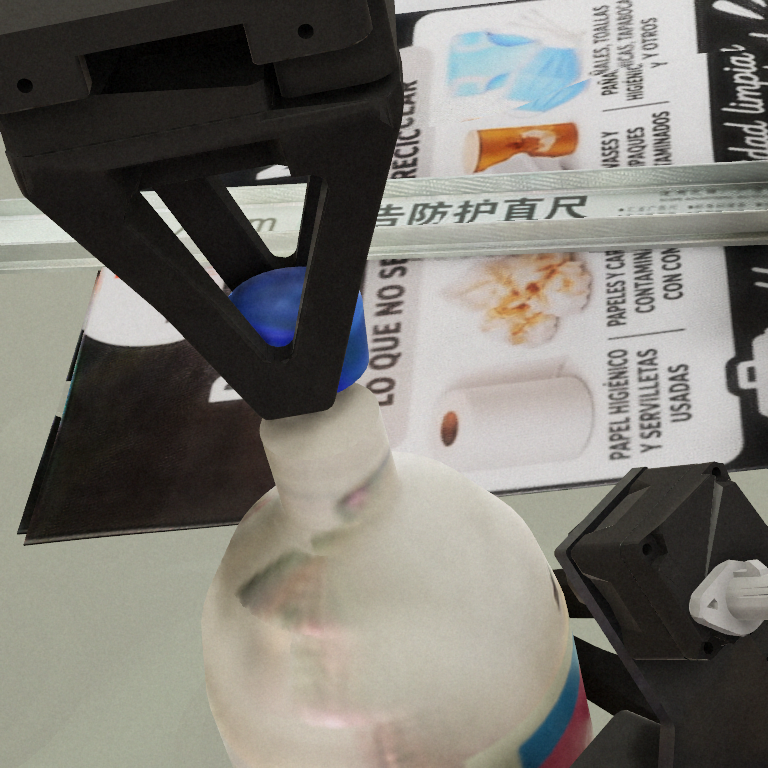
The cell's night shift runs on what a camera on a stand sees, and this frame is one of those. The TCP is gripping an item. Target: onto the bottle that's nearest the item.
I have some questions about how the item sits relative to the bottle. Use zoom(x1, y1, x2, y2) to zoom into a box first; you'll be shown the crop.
zoom(190, 260, 440, 510)
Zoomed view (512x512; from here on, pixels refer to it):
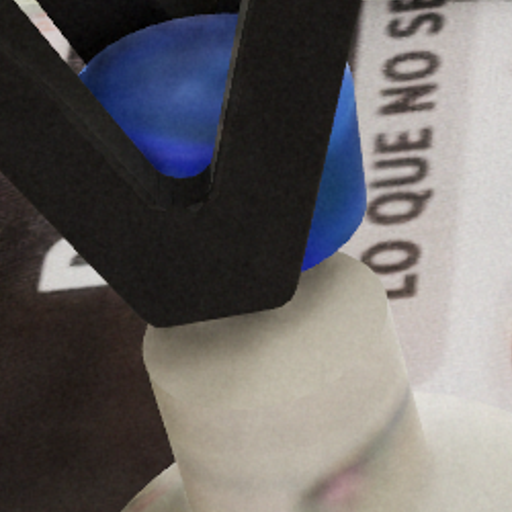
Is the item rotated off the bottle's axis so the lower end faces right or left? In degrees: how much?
Left, 7°
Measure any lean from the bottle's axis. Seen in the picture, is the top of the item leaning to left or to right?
right
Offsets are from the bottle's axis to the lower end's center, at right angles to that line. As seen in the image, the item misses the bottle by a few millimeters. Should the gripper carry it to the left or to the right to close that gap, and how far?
To the right, 0.7 mm
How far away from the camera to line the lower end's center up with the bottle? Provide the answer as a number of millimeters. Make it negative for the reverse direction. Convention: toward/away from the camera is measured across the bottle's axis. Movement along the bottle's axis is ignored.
-12.9
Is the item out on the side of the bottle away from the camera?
Yes
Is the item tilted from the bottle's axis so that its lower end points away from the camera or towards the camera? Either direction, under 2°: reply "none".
Towards
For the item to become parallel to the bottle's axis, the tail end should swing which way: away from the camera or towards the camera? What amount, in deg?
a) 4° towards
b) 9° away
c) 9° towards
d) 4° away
a
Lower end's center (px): (223, 212)
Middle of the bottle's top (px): (264, 325)
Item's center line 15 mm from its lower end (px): (204, 81)
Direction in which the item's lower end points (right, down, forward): [0.10, 0.83, 0.55]
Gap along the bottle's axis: 4.8 mm
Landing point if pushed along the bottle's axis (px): (234, 250)
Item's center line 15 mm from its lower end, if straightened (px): (187, 91)
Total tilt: 8°
